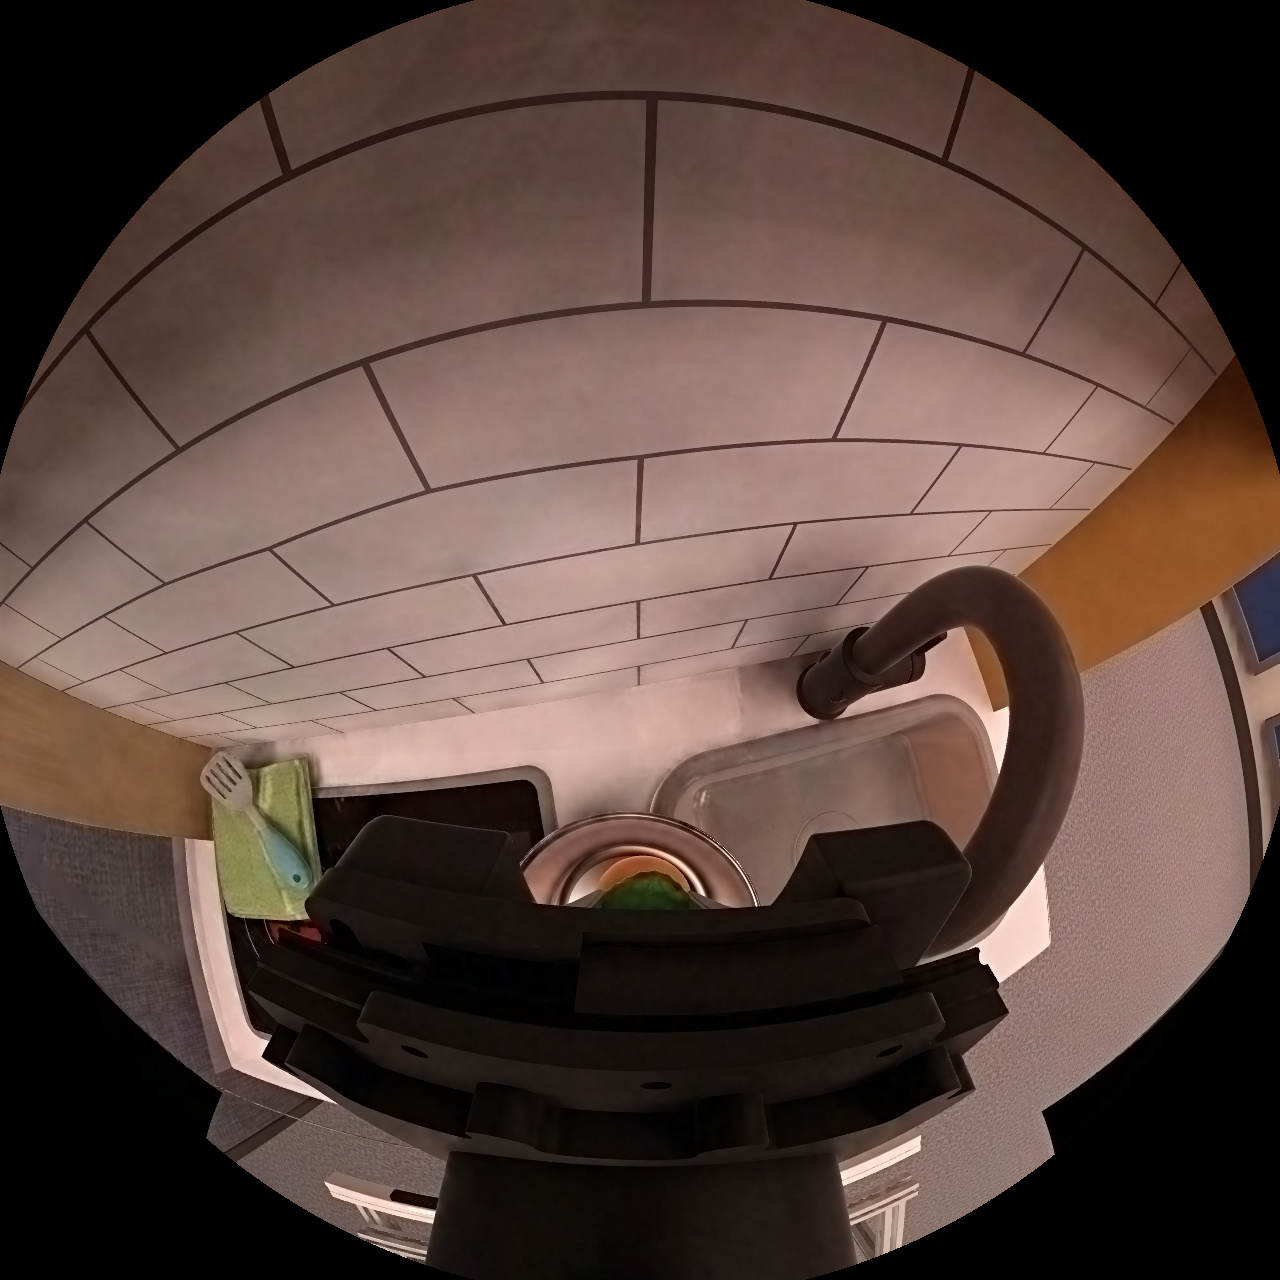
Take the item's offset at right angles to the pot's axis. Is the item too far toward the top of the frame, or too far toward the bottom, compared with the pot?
Too far toward the top
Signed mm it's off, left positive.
-5.4 mm
